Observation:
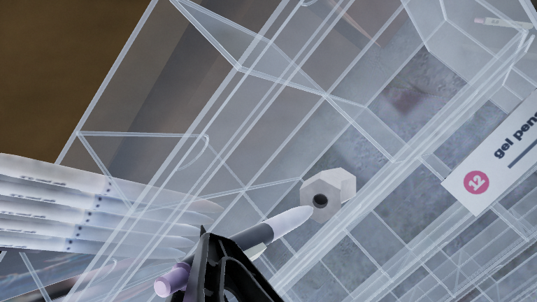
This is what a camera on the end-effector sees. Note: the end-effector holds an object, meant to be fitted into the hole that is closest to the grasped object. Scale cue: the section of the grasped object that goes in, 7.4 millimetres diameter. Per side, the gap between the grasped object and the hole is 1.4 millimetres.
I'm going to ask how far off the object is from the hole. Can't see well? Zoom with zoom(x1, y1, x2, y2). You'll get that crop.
zoom(260, 140, 360, 240)
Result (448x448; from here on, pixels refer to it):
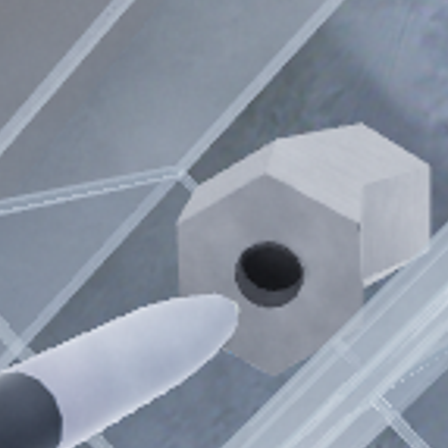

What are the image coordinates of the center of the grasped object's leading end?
(230, 309)

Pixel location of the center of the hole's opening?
(269, 274)

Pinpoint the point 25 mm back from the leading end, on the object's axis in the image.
(170, 339)

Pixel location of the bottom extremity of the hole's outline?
(268, 308)

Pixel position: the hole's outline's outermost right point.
(303, 276)

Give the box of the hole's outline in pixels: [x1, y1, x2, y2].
[235, 241, 303, 308]

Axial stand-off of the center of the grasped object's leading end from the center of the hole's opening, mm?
Unclear when looking along the axis: probably 8 to 35 mm. A side view would settle it.

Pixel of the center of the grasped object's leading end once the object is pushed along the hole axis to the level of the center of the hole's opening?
(237, 287)

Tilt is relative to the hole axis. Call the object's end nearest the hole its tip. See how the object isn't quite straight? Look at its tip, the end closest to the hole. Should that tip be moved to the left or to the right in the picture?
Left

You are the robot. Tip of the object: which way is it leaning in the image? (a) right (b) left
a

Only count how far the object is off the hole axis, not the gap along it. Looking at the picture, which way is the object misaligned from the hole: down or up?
Down

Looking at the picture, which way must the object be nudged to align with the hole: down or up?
Up

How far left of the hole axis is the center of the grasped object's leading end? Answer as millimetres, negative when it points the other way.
4.7

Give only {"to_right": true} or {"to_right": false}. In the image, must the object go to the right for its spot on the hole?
{"to_right": true}

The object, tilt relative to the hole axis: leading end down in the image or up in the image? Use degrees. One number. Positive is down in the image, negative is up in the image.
4

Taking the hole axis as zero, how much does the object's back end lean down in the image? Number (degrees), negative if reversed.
-4
